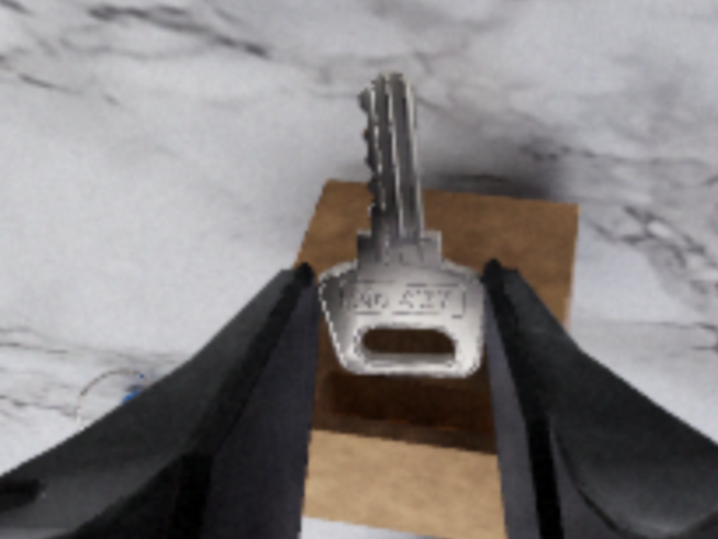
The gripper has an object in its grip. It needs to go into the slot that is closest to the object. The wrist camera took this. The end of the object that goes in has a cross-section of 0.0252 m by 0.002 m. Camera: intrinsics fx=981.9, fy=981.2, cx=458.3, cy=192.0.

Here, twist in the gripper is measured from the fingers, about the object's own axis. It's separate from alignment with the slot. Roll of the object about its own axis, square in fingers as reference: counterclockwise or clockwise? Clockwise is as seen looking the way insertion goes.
clockwise

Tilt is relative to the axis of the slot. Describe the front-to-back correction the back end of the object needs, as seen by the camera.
Leaning toward the camera

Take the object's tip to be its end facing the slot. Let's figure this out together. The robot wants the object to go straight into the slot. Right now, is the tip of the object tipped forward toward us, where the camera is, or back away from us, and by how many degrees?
Forward toward us, 12 degrees.

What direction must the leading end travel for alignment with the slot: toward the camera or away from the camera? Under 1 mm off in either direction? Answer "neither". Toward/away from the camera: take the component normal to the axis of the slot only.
neither

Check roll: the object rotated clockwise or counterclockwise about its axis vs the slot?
counterclockwise

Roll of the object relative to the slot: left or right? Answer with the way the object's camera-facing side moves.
right

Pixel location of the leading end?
x=409, y=372

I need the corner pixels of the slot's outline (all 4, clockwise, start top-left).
x=326, y=370, x=511, y=395, x=505, y=437, x=313, y=411

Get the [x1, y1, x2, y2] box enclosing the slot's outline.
[313, 370, 511, 437]

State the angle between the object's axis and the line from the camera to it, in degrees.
48°

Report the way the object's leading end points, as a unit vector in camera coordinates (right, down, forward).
[0.04, 0.85, 0.53]

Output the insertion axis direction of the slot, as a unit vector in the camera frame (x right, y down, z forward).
[0.03, 0.72, 0.70]

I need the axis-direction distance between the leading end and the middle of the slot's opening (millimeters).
8 mm

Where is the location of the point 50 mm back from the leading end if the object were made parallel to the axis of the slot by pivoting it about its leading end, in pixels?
x=382, y=129

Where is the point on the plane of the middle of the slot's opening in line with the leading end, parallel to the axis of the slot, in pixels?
x=413, y=400

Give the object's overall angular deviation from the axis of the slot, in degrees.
12°
